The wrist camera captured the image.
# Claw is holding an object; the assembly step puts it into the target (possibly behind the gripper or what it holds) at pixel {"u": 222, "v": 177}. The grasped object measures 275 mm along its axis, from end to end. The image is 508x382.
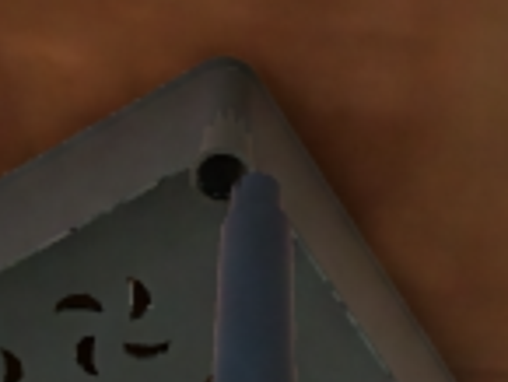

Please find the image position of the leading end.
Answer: (257, 196)
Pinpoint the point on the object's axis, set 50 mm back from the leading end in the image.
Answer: (255, 307)
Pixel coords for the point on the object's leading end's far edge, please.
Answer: (256, 220)
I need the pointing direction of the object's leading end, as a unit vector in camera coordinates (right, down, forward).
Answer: [-0.07, -0.50, 0.86]
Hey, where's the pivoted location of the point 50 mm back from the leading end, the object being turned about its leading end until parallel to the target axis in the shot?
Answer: (259, 302)
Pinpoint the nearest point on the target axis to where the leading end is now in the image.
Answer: (221, 212)
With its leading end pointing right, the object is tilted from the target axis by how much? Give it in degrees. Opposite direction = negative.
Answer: +1
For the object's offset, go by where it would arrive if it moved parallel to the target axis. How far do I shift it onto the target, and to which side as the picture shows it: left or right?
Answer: 8 mm to the left
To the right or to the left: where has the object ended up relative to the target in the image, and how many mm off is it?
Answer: To the right, 8 mm
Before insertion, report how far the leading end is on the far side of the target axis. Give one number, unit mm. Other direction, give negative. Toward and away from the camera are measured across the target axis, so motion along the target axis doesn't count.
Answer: -4
